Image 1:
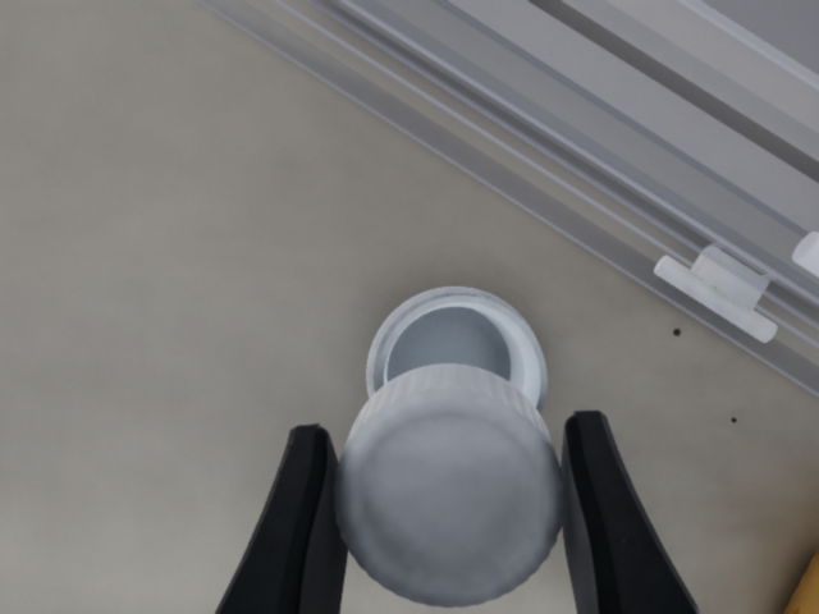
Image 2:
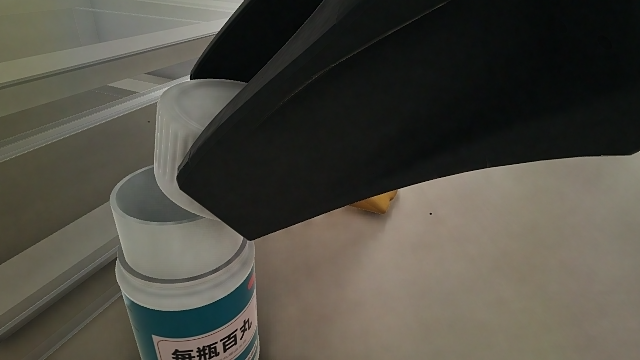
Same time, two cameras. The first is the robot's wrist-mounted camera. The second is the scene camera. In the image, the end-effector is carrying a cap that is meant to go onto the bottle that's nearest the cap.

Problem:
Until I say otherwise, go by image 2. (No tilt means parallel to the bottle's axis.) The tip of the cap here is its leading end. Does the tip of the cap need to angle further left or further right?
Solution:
Further right
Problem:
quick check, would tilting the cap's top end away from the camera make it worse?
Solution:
no
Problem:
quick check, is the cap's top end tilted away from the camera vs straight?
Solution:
no
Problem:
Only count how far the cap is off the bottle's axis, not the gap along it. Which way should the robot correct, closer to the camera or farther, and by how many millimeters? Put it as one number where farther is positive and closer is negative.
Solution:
+4.7 mm
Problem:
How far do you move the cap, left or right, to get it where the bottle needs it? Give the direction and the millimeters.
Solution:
13.4 mm left
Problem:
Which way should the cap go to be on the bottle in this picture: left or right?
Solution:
left
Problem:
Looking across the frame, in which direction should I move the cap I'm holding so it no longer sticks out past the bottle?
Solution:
To the left.
